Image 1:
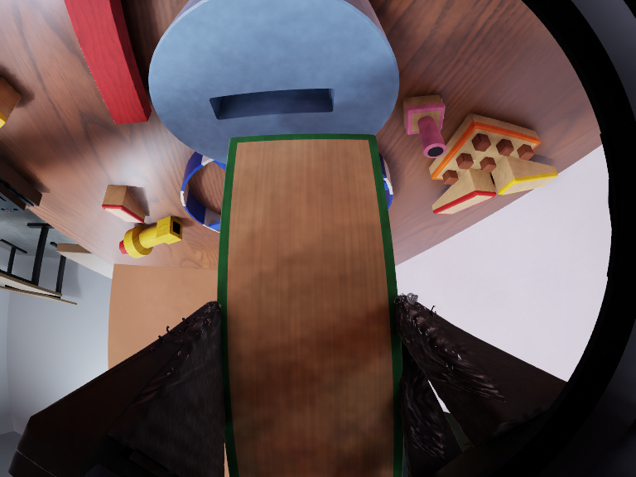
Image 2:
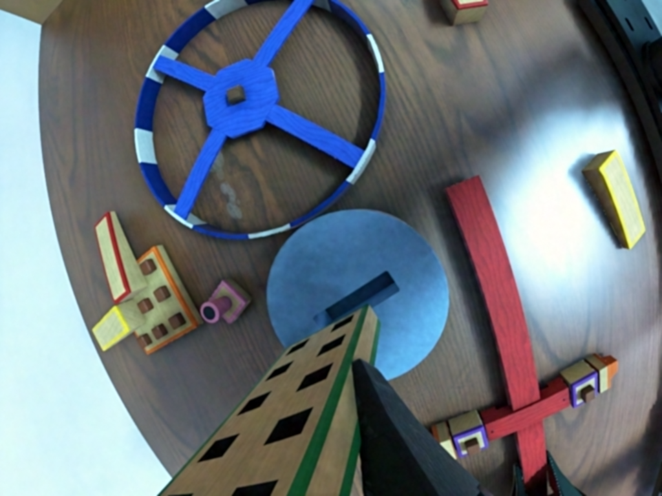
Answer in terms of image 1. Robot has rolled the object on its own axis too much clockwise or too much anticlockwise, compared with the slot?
clockwise

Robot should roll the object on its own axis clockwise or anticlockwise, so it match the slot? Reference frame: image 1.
anticlockwise

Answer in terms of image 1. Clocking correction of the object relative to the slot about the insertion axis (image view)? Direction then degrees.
CCW 2 deg

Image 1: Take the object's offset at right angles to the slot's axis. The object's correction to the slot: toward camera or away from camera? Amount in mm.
Away from camera, 5.1 mm.

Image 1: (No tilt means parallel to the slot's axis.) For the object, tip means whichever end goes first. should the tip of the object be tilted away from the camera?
yes

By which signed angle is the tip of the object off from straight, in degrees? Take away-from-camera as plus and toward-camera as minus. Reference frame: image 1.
-2°

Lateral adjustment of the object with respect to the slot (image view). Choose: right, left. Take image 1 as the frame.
Left

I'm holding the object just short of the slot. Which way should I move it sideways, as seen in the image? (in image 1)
Left.

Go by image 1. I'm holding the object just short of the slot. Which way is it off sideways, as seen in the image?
Right.
